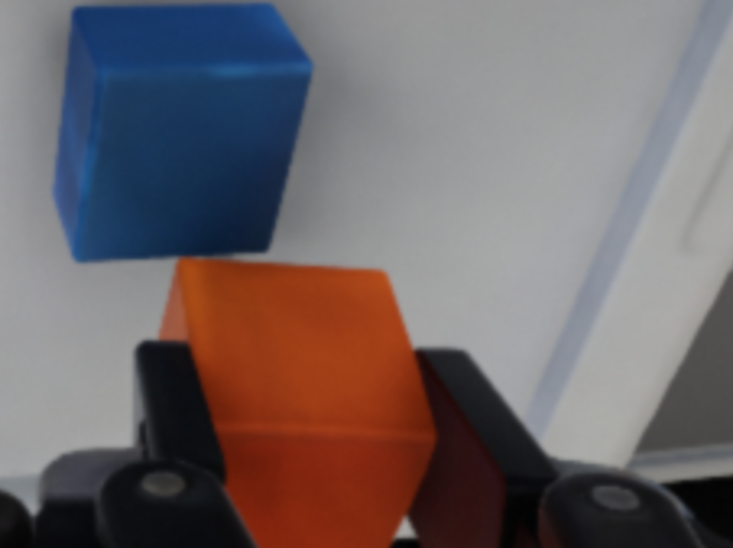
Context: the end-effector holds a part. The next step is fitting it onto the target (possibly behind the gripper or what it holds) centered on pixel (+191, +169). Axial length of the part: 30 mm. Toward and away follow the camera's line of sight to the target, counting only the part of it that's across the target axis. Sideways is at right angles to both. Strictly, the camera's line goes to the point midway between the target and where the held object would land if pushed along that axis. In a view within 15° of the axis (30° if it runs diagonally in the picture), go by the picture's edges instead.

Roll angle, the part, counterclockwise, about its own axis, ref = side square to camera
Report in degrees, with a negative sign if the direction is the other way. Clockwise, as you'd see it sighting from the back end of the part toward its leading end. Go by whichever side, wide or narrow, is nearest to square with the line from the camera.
-21
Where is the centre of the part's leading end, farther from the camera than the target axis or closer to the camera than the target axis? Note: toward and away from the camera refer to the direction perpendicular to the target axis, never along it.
farther
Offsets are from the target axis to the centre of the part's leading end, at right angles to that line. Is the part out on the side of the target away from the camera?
Yes
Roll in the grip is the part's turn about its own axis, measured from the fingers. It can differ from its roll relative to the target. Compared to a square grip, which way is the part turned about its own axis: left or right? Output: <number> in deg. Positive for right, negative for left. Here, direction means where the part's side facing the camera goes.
5
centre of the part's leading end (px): (258, 336)
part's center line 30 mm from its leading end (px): (296, 509)
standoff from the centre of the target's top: 11.1 mm
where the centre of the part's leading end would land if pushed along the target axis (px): (234, 286)
